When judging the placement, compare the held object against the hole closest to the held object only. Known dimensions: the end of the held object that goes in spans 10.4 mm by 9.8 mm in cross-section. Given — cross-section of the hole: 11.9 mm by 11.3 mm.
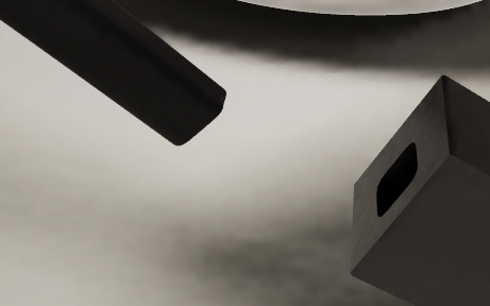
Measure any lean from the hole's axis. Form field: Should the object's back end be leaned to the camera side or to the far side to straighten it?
The back end should be leaned 2.5° to the far side.
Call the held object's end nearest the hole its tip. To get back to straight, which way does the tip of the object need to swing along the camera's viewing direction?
Toward the camera
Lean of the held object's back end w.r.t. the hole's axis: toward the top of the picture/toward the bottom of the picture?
Up
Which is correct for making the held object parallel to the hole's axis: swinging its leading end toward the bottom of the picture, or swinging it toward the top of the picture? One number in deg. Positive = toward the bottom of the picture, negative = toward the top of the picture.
-10.5
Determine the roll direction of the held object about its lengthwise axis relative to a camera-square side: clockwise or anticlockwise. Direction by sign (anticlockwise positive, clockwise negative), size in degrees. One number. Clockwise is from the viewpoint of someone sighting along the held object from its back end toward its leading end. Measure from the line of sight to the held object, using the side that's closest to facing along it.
-26.5
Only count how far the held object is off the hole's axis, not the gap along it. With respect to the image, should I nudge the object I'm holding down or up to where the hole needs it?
up
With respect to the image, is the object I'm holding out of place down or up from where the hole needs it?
down
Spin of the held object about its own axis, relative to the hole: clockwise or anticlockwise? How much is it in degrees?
4.1° anticlockwise
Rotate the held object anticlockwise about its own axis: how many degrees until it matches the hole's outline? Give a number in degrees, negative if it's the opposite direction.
-4.1
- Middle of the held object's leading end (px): (205, 122)
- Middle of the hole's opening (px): (396, 179)
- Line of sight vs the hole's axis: 70.7°
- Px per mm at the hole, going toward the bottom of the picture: 6.1
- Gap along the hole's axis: 31.2 mm
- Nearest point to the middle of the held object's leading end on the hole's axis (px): (224, 87)
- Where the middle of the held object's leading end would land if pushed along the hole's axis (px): (381, 212)
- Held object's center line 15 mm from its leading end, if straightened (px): (109, 73)
